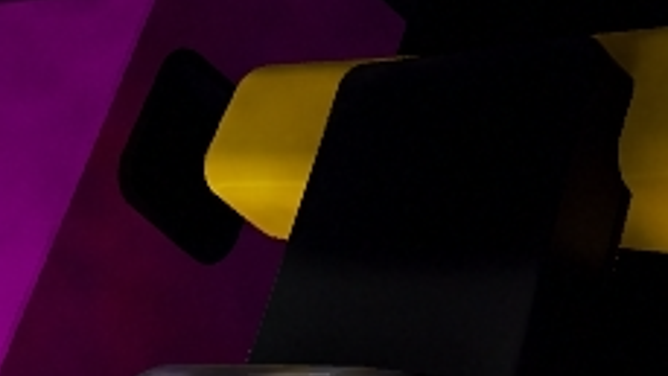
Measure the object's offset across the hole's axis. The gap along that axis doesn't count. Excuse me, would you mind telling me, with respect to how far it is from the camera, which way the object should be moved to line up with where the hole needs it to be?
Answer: Farther from the camera
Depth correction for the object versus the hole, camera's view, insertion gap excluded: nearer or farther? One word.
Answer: farther
